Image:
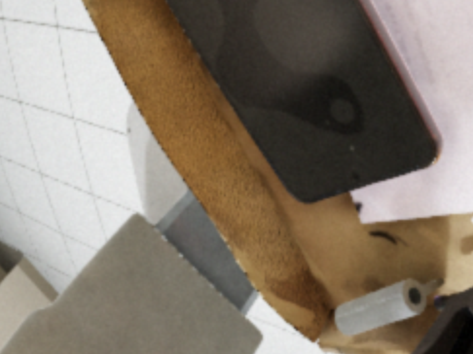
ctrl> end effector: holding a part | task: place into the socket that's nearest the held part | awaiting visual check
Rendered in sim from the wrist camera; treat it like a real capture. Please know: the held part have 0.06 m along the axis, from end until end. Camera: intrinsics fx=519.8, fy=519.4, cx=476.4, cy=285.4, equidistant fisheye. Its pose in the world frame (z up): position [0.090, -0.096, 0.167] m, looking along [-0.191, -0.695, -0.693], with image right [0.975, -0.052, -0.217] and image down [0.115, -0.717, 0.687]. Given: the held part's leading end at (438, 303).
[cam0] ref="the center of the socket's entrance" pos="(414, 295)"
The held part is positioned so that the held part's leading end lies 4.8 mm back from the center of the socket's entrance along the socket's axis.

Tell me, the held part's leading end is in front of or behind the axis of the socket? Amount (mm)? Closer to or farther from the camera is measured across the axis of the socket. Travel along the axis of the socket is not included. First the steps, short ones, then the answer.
Leading end at (438, 303), socket at (414, 295)
Gap along the axis ≈ 4.8 mm
Pushed straight in, it lands at (429, 305)
Its miss has a component of 10.4 px away from the viewer
Scale that way ≈ 1.49 px/mm
Offset = 10.4 / 1.49 = 7.0 mm
Answer: Behind, 7.0 mm

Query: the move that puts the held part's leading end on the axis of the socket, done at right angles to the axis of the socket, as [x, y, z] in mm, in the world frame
[-4.5, 7.5, 2.4]

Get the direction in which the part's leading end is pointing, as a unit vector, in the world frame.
[-0.87, -0.46, -0.16]

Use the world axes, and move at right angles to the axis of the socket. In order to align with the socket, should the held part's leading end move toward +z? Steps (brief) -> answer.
Move toward the bottom of the picture ≈ -5.7 mm, along [0.42, -0.70, 0.58]
Move away from the viewer ≈ -6.9 mm, along [0.30, -0.50, -0.82]
z: -5.7 × 0.58 + -6.9 × -0.82 = 2.4 mm
Answer: Yes

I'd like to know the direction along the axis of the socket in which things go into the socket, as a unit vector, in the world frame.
[-0.86, -0.51, 0.00]

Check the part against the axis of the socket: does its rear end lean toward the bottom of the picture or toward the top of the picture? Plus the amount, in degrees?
Unclear from this view: probably between 16° up and 16° down. A closer look or another angle would help.

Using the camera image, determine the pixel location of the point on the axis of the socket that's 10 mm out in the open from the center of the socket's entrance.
(433, 289)

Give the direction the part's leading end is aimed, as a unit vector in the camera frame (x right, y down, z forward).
[-0.79, 0.12, 0.60]

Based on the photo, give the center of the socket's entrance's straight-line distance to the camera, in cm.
21.0 cm

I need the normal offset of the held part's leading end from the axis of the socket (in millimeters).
9.0 mm
